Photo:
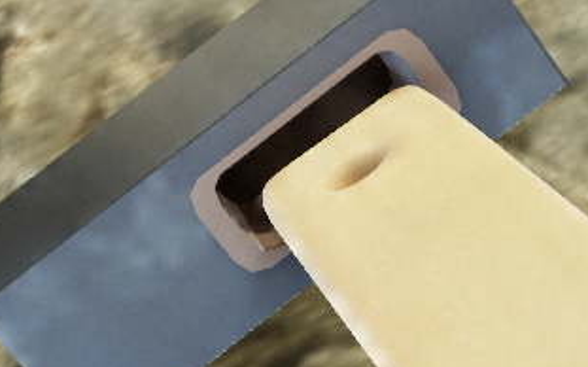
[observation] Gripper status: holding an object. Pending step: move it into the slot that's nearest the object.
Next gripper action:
Roll the object 2 degrees anticlockwise, as seen from its rear end. Then guide it straight in.
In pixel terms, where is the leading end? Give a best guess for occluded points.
[345, 153]
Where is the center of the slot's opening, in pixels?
[327, 151]
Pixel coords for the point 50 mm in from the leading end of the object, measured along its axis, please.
[447, 261]
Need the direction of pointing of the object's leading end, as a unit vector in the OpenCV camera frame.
[-0.20, -0.25, 0.95]
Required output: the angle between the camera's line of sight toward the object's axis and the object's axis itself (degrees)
18 degrees
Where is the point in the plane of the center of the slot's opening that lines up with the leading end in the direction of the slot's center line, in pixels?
[339, 147]
